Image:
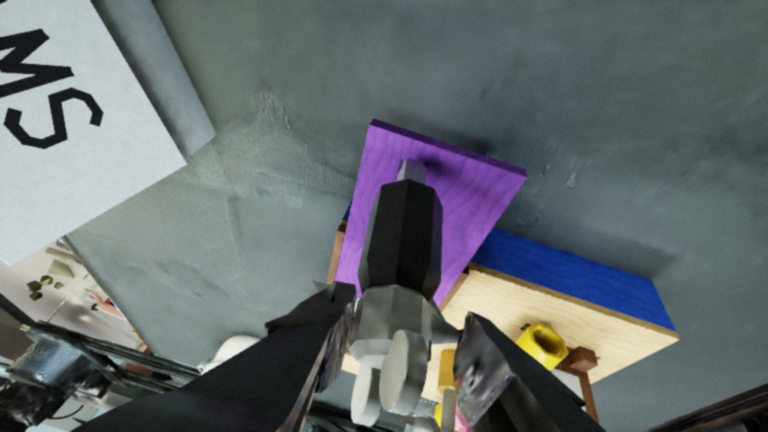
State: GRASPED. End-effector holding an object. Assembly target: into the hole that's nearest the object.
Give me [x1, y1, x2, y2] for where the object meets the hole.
[350, 120, 470, 240]
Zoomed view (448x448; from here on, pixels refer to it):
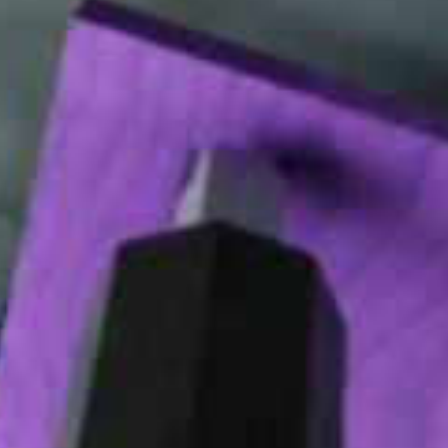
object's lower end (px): [233, 171]
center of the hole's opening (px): [226, 202]
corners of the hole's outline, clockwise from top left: [195, 150], [284, 180], [255, 251], [171, 222]
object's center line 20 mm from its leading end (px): [218, 288]
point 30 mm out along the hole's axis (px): [181, 354]
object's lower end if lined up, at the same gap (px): [221, 219]
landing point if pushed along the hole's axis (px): [238, 154]
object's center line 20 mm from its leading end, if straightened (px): [204, 269]
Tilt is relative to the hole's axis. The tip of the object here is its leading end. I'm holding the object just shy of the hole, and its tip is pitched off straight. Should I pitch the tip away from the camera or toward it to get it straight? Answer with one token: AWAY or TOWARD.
AWAY
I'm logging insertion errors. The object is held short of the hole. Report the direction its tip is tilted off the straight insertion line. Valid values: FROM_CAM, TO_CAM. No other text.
TO_CAM
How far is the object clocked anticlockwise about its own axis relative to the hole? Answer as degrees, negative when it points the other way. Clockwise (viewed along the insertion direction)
-8
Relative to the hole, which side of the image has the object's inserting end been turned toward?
Left
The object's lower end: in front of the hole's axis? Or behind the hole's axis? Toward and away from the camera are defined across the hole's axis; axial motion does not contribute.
in front
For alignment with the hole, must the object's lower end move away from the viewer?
yes
